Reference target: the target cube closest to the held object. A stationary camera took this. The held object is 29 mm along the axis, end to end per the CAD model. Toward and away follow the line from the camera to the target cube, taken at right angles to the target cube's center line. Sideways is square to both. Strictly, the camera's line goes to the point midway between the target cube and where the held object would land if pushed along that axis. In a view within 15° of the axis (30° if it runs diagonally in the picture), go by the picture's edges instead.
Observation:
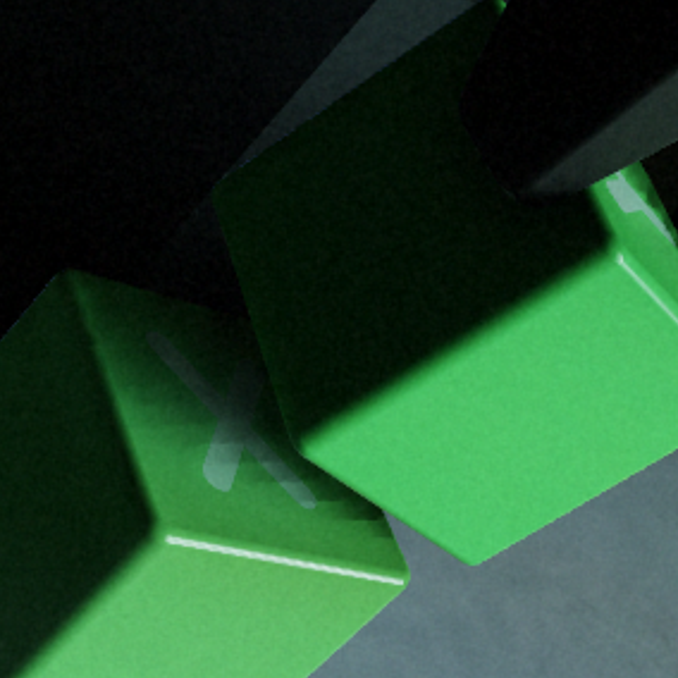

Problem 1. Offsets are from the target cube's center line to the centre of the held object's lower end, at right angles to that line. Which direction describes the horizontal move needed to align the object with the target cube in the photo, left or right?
Left
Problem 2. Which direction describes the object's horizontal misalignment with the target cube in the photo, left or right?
Right
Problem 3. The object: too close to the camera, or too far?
Too far
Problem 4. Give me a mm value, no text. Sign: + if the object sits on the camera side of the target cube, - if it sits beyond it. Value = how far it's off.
-6.0
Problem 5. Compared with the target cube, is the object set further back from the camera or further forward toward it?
Further back
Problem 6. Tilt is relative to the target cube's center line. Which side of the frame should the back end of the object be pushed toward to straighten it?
Left
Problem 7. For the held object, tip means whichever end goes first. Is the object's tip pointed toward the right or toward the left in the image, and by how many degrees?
Toward the left, 12.6°
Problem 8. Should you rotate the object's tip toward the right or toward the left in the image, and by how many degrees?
Toward the right, 12.6°
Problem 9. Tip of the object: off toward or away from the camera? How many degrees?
Toward, 9.7°
